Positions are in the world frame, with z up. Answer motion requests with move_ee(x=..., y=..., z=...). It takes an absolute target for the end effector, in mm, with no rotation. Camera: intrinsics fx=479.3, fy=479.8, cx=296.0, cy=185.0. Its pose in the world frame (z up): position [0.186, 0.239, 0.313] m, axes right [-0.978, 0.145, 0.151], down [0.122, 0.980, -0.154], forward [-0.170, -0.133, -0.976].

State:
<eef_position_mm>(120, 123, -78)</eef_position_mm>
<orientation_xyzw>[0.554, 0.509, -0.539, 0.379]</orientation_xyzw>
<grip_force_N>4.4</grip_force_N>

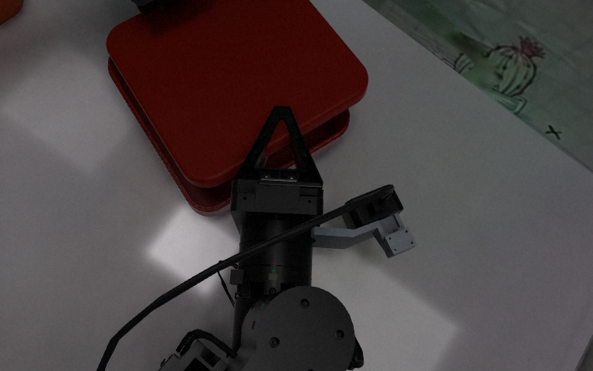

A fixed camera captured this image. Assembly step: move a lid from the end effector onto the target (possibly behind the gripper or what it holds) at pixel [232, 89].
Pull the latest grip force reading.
4.4 N

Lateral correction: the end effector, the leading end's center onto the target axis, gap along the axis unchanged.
move_ee(x=124, y=135, z=-78)
